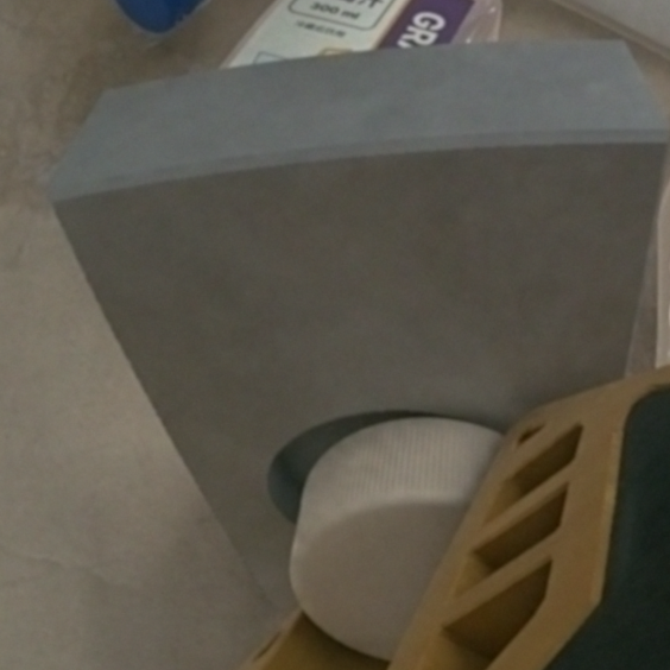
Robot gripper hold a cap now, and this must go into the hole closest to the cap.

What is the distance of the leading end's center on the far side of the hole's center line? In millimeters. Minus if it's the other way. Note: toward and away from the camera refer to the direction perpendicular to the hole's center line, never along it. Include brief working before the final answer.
Leading end at [431, 517], hole at [395, 490]
Gap along the axis ≈ 4.4 mm
Pushed straight in, it lands at [430, 491]
Its miss has a component of 1.8 px further from the camera
Scale that way ≈ 3.75 px/mm
Offset = 1.8 / 3.75 = 0.5 mm
So: 0.5
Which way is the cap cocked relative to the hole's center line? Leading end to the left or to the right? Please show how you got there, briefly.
Leading end at [431, 517]
10 mm back along its center line: [428, 573]
If it were straight, that would be at [434, 582]
The difference has a component of 6.5 px to the left
At about 7.64 px/mm, that's 6.5 / 7.64 = 0.9 mm
Its tail end leans asin(0.9 / 10) = 5° that way, so its leading end points to the right
So: Right
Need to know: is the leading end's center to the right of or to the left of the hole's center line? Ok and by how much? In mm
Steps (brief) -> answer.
Leading end at [431, 517], hole at [395, 490]
Gap along the axis ≈ 4.4 mm
Pushed straight in, it lands at [430, 491]
Its miss has a component of 34.1 px to the right
Scale that way ≈ 7.05 px/mm
Offset = 34.1 / 7.05 = 4.8 mm
So: Right, 4.8 mm
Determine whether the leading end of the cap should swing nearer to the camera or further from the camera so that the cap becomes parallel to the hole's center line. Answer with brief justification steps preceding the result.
If it were straight, the cap would be seen about 60° from end-on
It's seen about 47° from end-on
Its tail end leans 60 - 47 = 13° nearer to the camera, so its leading end points further from the camera
So: Nearer
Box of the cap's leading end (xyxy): [304, 416, 560, 596]
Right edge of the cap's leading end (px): [560, 520]
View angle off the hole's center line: 58°
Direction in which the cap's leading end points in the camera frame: [-0.01, -0.63, 0.77]
